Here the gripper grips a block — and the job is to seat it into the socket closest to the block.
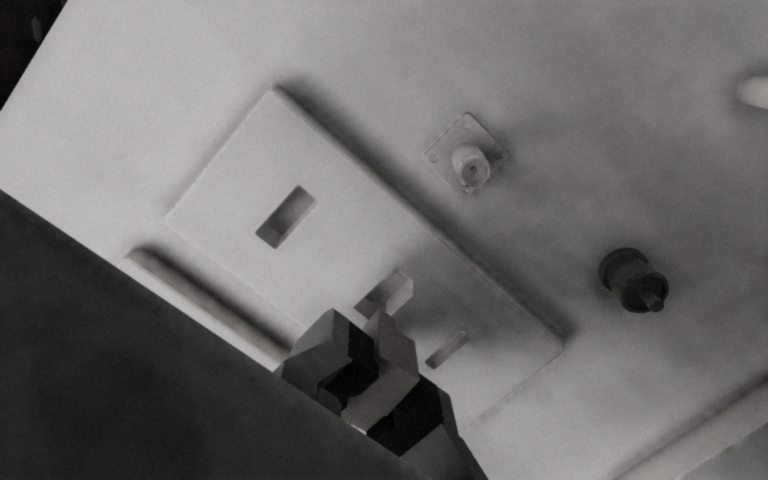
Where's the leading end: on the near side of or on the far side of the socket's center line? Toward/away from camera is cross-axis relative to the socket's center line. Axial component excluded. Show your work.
Leading end at (373, 335), socket at (386, 297)
Gap along the axis ≈ 6.7 mm
Pushed straight in, it lands at (373, 322)
Its miss has a component of 24.8 px to the far side
Scale that way ≈ 2.86 px/mm
Offset = 24.8 / 2.86 = 8.7 mm
Answer: far side

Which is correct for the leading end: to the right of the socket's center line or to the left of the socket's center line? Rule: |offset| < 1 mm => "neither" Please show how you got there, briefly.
Leading end at (373, 335), socket at (386, 297)
Gap along the axis ≈ 6.7 mm
Pushed straight in, it lands at (373, 322)
Its miss has a component of 11.9 px left
Scale that way ≈ 3.33 px/mm
Offset = 11.9 / 3.33 = 3.6 mm
Answer: left

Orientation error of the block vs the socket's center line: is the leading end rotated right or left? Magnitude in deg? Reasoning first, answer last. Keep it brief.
Leading end at (373, 335)
20 mm back along its center line: (374, 380)
If it were straight, that would be at (371, 380)
The difference has a component of 2.4 px right
At about 3.92 px/mm, that's 2.4 / 3.92 = 0.6 mm
Its back end leans asin(0.6 / 20) = 2° that way, so its leading end points left
Answer: left, 2°
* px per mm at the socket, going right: 3.4
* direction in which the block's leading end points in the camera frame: [-0.03, -0.41, 0.91]
